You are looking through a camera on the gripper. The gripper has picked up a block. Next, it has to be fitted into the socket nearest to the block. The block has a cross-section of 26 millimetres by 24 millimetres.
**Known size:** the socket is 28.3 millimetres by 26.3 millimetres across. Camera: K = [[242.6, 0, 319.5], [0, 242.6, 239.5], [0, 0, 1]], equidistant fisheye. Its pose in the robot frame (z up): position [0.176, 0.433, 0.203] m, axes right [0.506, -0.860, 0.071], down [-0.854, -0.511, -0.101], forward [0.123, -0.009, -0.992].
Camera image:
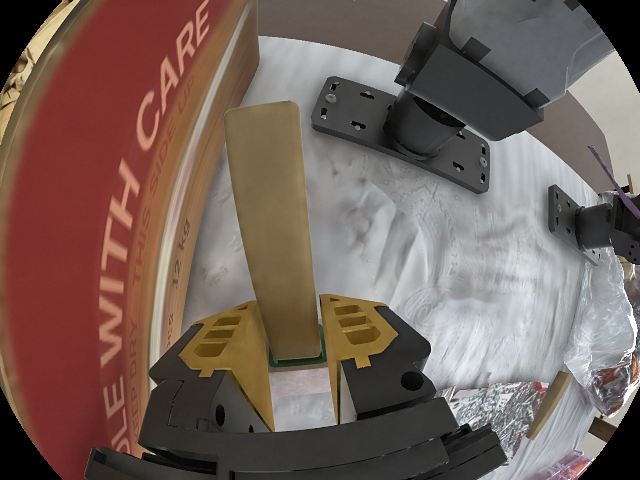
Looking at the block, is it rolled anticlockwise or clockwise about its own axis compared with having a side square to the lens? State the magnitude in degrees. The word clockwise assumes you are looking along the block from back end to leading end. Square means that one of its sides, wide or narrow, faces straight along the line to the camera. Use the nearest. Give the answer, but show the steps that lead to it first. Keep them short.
Across its leading end, its midline runs from [275, 345] to [319, 342]
Square to the camera, that would run from [275, 347] to [318, 340]
So it's rolled about 7° clockwise
Answer: clockwise, 7°

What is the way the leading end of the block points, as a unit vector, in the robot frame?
[-0.69, -0.52, -0.51]

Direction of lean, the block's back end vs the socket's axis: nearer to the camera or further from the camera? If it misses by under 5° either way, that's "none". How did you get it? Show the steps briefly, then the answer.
Leading end at [297, 344]
50 mm back along its center line: [283, 269]
If it were straight, that would be at [284, 271]
The difference has a component of 1.6 px further from the camera
At about 1.22 px/mm, that's 1.6 / 1.22 = 1.3 mm
Its back end leans asin(1.3 / 50) = 1° that way, so its leading end points nearer to the camera
Answer: none

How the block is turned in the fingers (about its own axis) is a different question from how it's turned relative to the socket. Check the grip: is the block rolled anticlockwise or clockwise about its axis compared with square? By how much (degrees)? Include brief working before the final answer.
Across its leading end, its midline runs from [275, 345] to [319, 342]
Square in the fingers, that would run from [275, 346] to [319, 341]
So it's rolled about 2° clockwise
Answer: clockwise, 2°

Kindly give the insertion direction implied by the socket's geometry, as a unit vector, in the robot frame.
[-0.68, -0.51, -0.53]

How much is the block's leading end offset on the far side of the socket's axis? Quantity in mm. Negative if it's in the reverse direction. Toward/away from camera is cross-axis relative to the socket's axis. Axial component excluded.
-3.9

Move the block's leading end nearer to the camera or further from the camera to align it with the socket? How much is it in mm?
further, 3.9 mm

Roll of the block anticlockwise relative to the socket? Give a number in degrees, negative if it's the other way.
-2
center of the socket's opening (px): [297, 344]
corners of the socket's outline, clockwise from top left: [274, 330], [318, 326], [323, 359], [273, 364]
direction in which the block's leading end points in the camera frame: [0.07, 0.90, 0.42]
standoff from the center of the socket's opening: 5.1 mm
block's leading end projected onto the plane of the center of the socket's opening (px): [298, 349]
